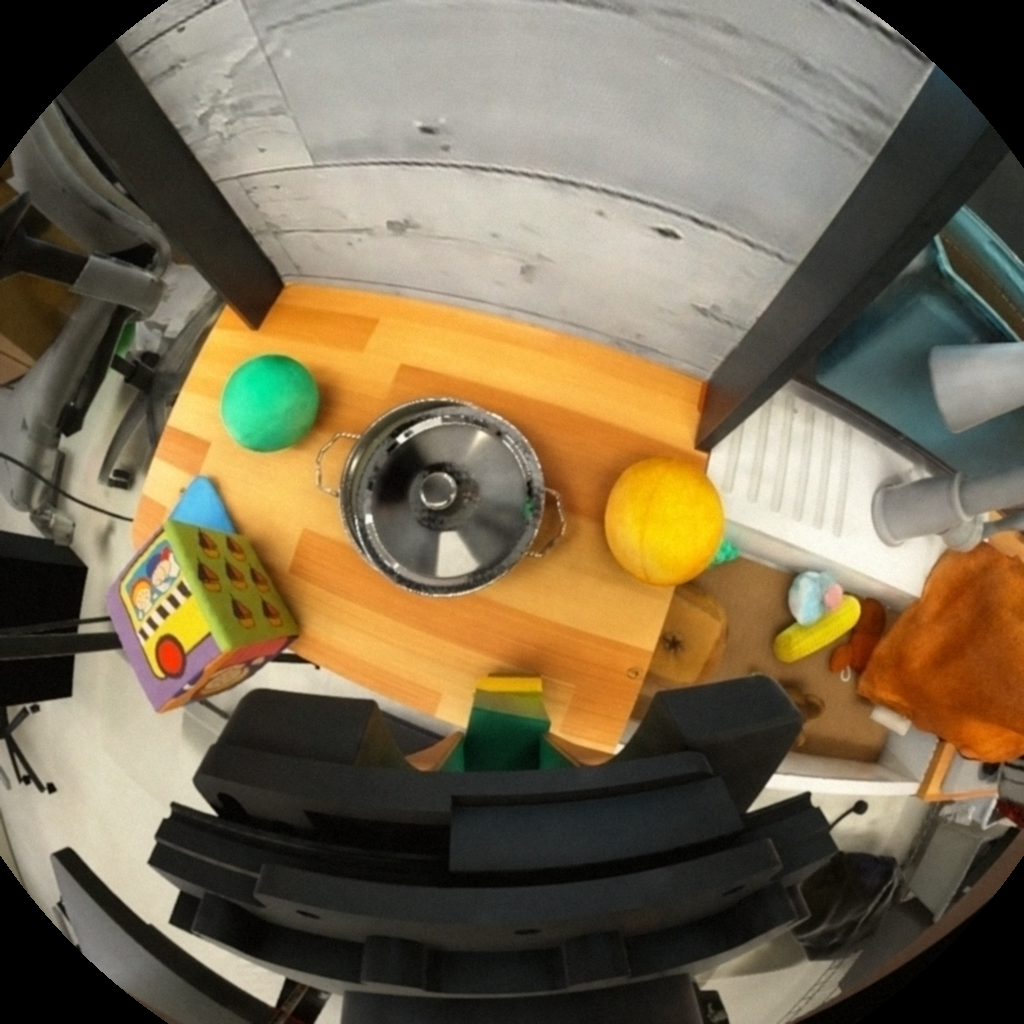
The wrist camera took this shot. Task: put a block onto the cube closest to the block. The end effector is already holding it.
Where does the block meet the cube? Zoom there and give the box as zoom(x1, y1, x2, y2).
zoom(440, 650, 580, 790)
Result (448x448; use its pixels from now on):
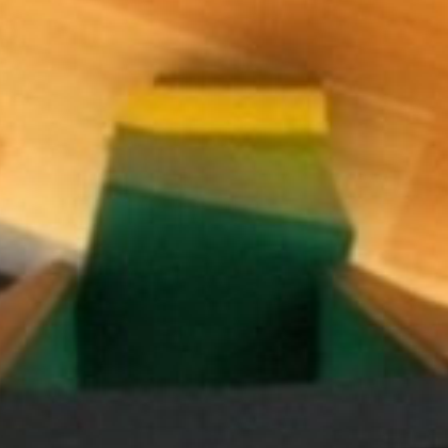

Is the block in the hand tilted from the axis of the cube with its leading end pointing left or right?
Left
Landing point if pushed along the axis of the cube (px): (200, 237)
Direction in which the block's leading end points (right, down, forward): [-0.04, 0.17, 0.99]

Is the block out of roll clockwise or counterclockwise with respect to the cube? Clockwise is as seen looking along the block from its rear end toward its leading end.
Clockwise

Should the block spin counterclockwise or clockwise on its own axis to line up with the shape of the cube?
Counterclockwise
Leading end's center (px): (199, 241)
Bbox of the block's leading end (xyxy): [70, 119, 330, 354]
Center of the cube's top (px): (214, 236)
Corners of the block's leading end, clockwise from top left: (113, 119), (330, 161), (282, 354), (70, 314)
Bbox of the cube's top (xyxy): [102, 129, 327, 335]
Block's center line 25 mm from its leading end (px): (203, 310)
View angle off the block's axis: 19°
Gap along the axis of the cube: 0.17 cm
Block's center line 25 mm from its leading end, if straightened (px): (183, 310)

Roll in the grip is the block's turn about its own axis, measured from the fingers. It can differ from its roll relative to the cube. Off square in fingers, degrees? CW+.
+13°

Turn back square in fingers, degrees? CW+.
-13°
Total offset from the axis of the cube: 0.19 cm
